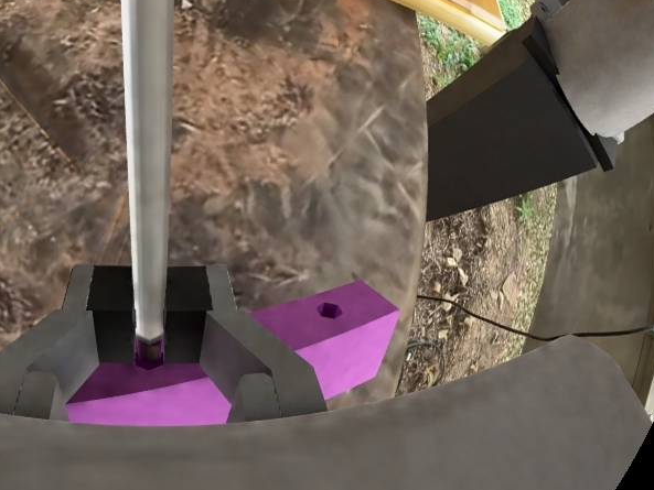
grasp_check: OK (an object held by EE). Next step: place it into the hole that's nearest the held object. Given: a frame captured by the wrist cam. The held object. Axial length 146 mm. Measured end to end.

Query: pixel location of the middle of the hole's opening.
(148, 358)
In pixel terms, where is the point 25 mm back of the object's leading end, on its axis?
(149, 306)
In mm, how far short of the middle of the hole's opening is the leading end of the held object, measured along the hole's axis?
1.4 mm
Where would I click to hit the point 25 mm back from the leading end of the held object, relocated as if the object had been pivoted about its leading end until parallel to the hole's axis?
(147, 285)
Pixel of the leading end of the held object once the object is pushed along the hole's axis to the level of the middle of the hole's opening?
(149, 357)
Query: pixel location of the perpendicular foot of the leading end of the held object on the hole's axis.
(148, 355)
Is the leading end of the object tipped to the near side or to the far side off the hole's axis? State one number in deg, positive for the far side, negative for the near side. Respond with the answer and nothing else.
17
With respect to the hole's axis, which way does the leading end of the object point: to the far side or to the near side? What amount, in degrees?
Far side, 17 deg
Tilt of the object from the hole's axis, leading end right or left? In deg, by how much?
Left, 1 deg
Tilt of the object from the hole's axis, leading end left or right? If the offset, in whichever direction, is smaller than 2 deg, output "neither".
neither
